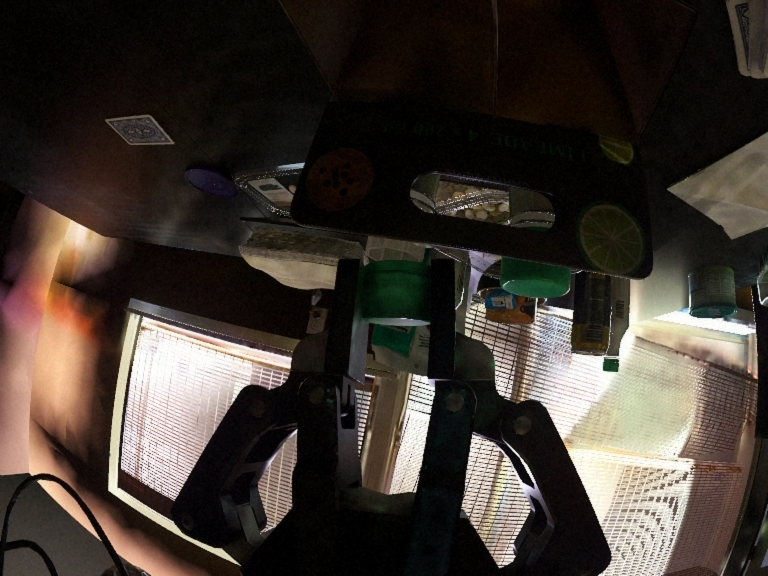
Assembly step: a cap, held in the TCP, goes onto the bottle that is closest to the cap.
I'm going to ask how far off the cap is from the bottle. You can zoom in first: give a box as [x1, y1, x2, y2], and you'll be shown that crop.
[340, 210, 490, 360]
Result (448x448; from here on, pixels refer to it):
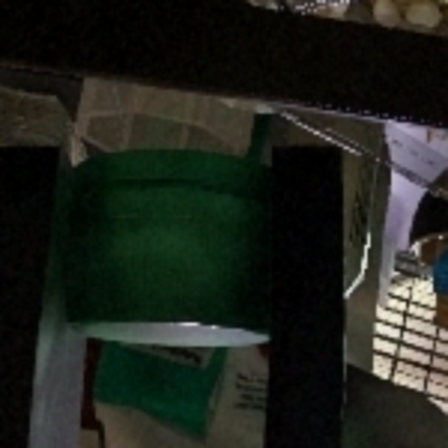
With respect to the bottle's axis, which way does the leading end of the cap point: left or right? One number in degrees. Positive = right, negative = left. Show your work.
Leading end at (178, 178)
10 mm back along its center line: (174, 263)
If it were straight, that would be at (163, 262)
The difference has a component of 12.0 px right
At about 8.8 px/mm, that's 12.0 / 8.8 = 1.4 mm
Its rear end leans asin(1.4 / 10) = 8° that way, so its leading end points left
So: -8
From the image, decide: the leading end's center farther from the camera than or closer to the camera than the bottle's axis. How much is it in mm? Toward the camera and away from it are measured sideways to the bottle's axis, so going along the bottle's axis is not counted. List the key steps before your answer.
Leading end at (178, 178), bottle at (159, 141)
Gap along the axis ≈ 3.5 mm
Pushed straight on, it lands at (183, 150)
Its miss has a component of 4.1 px farther from the camera
Scale that way ≈ 2.58 px/mm
Offset = 4.1 / 2.58 = 1.6 mm
So: 1.6 mm farther
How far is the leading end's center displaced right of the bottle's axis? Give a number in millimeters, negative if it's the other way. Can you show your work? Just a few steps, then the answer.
Leading end at (178, 178), bottle at (159, 141)
Gap along the axis ≈ 3.5 mm
Pushed straight on, it lands at (183, 150)
Its miss has a component of 25.9 px right
Scale that way ≈ 8.64 px/mm
Offset = 25.9 / 8.64 = 3.0 mm
So: 3.0
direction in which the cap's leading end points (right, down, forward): [0.05, -0.98, 0.21]
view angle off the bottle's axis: 72 degrees
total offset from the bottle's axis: 3.4 mm
